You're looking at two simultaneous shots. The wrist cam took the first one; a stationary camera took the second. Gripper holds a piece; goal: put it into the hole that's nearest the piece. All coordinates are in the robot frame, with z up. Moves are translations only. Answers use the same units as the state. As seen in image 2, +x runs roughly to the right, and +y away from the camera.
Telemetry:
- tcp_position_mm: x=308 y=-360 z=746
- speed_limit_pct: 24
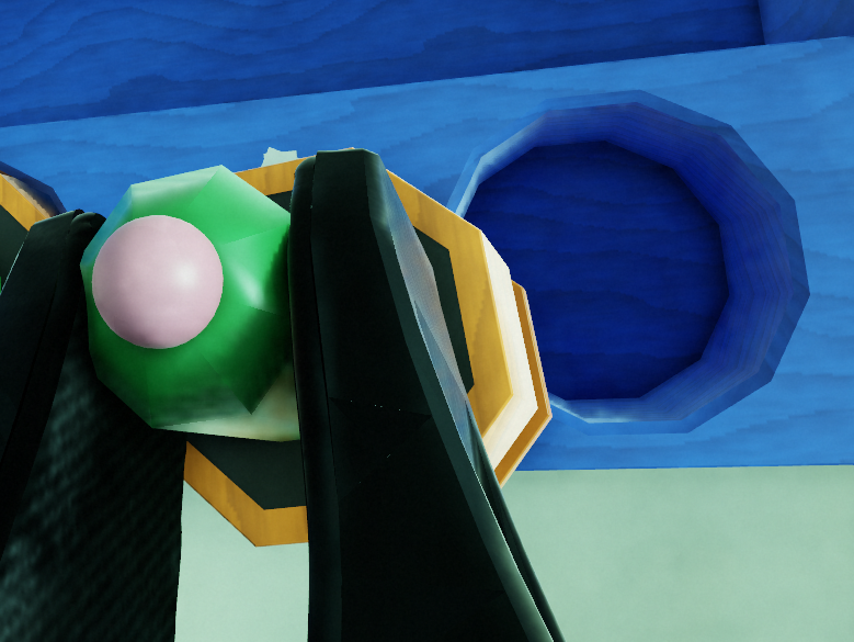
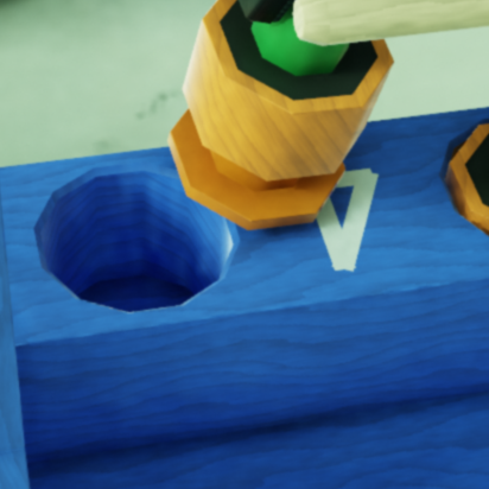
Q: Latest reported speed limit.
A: 24%
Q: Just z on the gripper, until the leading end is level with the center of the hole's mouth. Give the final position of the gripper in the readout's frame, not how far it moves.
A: x=308 y=-360 z=741
